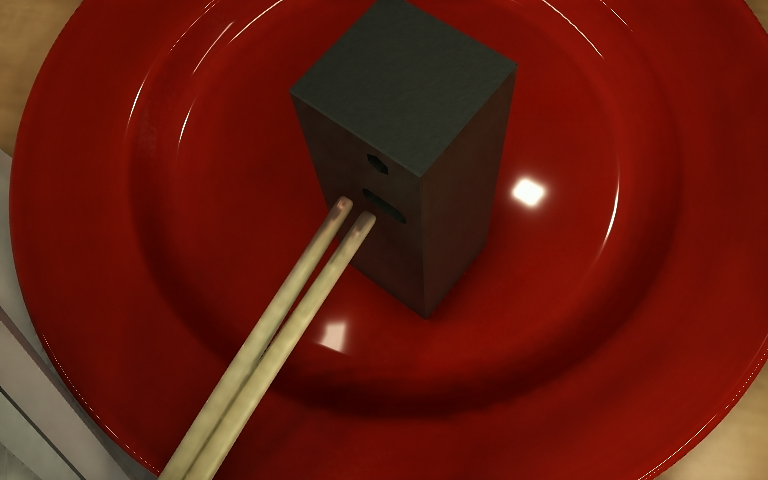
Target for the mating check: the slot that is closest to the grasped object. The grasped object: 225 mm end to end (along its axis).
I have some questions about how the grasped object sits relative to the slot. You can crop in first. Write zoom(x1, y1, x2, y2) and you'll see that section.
zoom(230, 160, 420, 350)
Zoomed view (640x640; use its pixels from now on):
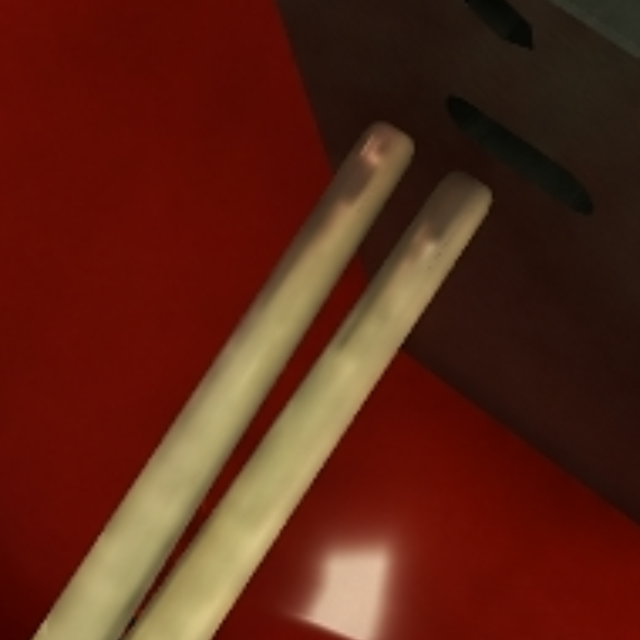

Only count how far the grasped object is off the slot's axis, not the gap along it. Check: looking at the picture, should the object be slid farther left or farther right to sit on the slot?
Farther right

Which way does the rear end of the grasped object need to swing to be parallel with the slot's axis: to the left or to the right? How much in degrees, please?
left, 8°

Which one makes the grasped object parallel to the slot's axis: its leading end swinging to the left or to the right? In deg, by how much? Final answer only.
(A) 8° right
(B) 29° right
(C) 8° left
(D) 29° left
A

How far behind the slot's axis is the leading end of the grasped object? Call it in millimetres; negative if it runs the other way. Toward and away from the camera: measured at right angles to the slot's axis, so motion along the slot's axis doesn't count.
3

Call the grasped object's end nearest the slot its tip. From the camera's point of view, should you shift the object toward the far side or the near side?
The near side

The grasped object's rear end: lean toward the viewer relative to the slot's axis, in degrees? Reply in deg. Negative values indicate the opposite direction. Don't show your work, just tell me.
-16

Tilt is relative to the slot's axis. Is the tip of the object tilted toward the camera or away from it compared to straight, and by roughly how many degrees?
Toward the camera, 16°

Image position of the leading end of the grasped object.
x=437, y=154

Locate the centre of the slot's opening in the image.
x=519, y=155

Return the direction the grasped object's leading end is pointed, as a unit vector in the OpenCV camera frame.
[0.54, -0.84, -0.01]

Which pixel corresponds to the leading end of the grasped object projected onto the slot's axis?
x=492, y=186

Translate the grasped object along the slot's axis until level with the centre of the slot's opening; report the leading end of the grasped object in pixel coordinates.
x=463, y=123

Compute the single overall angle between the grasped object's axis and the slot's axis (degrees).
18°
